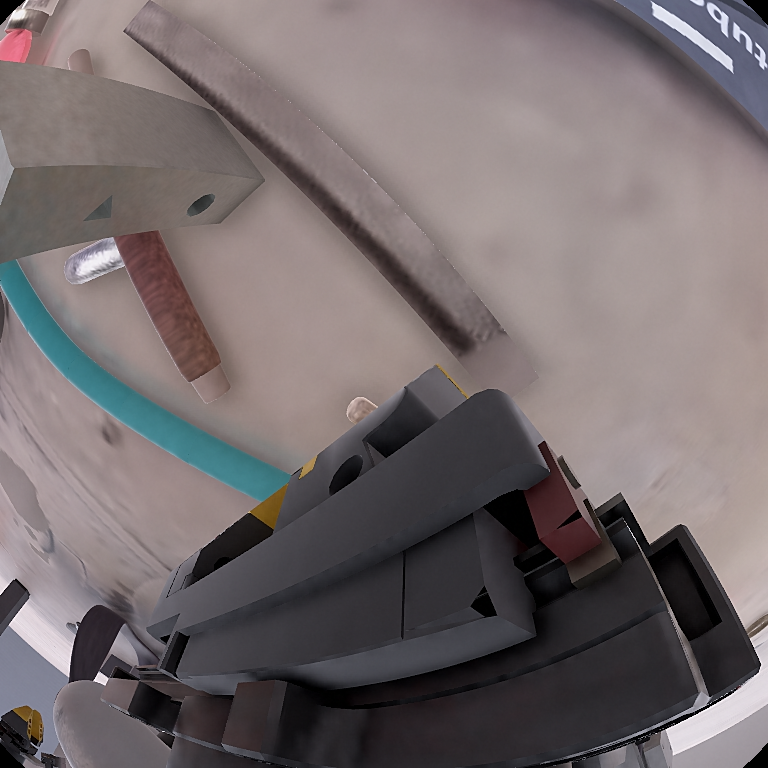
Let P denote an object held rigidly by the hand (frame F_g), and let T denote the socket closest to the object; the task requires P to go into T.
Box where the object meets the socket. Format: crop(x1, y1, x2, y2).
crop(70, 60, 440, 430)
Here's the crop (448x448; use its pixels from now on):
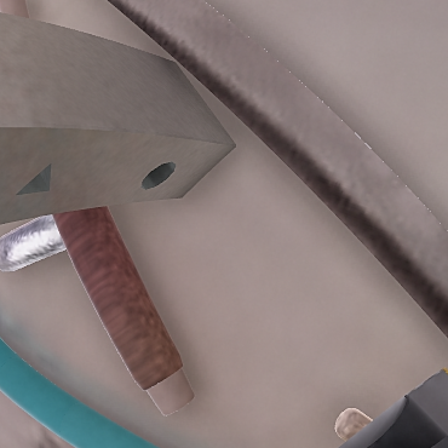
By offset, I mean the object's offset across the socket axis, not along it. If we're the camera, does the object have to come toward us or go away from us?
toward us
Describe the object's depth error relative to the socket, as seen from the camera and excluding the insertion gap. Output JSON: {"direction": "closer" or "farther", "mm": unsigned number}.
{"direction": "farther", "mm": 1.8}
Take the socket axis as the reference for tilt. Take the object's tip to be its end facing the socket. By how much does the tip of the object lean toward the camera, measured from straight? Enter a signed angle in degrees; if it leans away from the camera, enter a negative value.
16°
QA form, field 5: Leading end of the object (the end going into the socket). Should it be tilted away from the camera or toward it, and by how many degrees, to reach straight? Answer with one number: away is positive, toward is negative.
16°
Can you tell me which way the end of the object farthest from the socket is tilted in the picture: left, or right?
Right
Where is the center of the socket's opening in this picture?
x=158, y=175
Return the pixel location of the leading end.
x=343, y=419
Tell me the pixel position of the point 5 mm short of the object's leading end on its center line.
x=358, y=429
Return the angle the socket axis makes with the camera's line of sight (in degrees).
66°
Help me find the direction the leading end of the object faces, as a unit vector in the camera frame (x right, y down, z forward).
[-0.68, -0.50, -0.54]
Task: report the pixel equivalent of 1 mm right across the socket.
4.4
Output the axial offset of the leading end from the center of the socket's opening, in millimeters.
73.0 mm
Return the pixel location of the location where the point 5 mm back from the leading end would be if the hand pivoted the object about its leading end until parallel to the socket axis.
x=355, y=435
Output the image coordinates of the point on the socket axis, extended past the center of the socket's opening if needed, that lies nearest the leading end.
x=338, y=426
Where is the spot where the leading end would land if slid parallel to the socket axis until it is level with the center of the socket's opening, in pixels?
x=166, y=173
